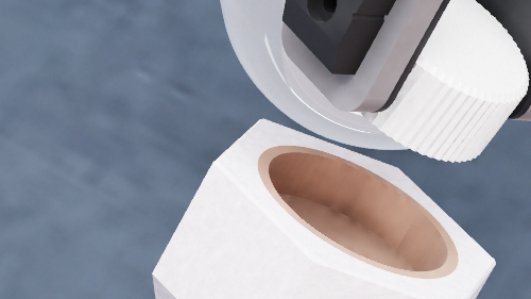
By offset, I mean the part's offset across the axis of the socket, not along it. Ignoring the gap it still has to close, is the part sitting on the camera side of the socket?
Yes
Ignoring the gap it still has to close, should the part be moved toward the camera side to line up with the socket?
No
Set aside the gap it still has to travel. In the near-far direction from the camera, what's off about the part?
It's too near the camera.
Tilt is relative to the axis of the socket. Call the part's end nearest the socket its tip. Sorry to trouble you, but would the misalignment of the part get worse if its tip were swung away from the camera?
Yes
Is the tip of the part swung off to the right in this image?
No.
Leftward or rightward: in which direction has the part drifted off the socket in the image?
Leftward
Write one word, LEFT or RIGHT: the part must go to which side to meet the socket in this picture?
RIGHT
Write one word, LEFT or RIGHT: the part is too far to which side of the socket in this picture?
LEFT
